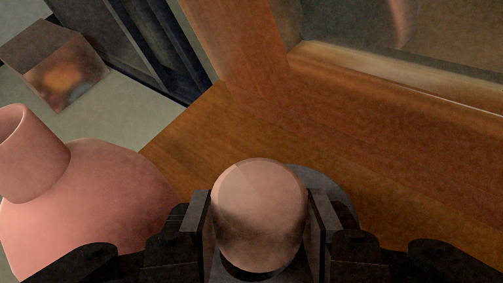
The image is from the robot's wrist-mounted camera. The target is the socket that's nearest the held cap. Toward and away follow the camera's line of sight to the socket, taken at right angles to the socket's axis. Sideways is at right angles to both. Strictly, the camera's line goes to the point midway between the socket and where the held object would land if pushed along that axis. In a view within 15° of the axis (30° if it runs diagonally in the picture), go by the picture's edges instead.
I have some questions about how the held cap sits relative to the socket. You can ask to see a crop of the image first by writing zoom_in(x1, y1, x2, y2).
zoom_in(190, 123, 350, 283)
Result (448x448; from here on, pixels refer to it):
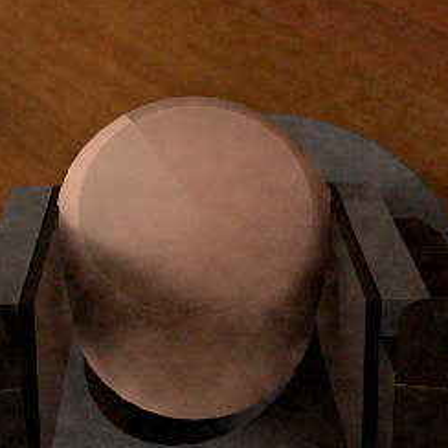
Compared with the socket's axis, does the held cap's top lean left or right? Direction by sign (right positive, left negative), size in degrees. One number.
13
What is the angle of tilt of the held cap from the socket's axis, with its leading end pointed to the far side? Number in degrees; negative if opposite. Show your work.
Leading end at [193, 297]
20 mm back along its center line: [194, 233]
If it were straight, that would be at [138, 215]
The difference has a component of 38.2 px to the near side
At about 6.03 px/mm, that's 38.2 / 6.03 = 6.3 mm
Its top leans asin(6.3 / 20) = 18° that way, so its leading end points to the far side
Answer: 18
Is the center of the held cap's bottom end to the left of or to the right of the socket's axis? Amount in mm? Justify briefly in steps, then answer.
Leading end at [193, 297], socket at [193, 330]
Gap along the axis ≈ 8.3 mm
Pushed straight in, it lands at [213, 327]
Its miss has a component of 17.6 px right
Scale that way ≈ 7.05 px/mm
Offset = 17.6 / 7.05 = 2.5 mm
Answer: right, 2.5 mm
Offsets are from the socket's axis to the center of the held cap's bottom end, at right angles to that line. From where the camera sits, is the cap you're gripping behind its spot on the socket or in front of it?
In front
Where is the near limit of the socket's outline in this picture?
[253, 419]
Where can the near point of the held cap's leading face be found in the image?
[254, 404]
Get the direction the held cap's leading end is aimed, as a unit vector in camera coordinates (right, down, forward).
[0.01, 0.57, 0.82]
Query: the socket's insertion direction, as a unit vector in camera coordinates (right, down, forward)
[0.36, 0.66, 0.67]
